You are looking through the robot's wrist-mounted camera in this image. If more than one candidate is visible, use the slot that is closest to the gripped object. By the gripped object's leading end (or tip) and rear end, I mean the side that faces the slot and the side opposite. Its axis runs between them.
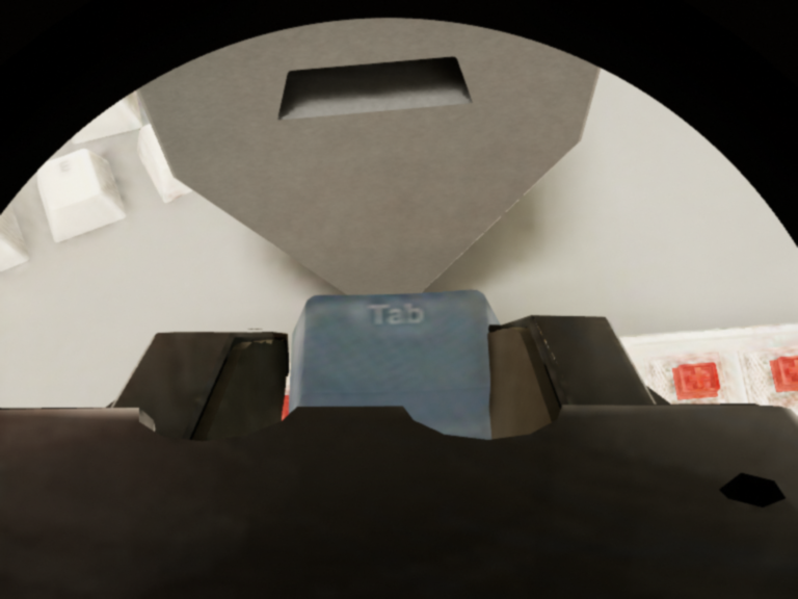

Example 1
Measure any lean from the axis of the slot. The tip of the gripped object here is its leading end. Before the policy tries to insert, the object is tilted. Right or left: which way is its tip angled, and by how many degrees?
Right, 3 degrees

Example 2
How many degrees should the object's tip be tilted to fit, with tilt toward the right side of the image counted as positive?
-3°

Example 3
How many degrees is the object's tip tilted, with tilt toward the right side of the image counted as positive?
3°

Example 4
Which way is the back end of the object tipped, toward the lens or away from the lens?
Toward the lens

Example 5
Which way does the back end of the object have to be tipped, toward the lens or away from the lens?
Away from the lens

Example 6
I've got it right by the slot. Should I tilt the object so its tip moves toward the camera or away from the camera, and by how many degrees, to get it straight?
Tip toward the camera, 10°

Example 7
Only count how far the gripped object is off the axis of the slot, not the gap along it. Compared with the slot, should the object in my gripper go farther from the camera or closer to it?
It should go farther from the camera.

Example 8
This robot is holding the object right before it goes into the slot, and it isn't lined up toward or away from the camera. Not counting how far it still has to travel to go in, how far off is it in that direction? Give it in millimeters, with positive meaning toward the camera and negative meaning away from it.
+2.2 mm

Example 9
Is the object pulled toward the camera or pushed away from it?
pulled
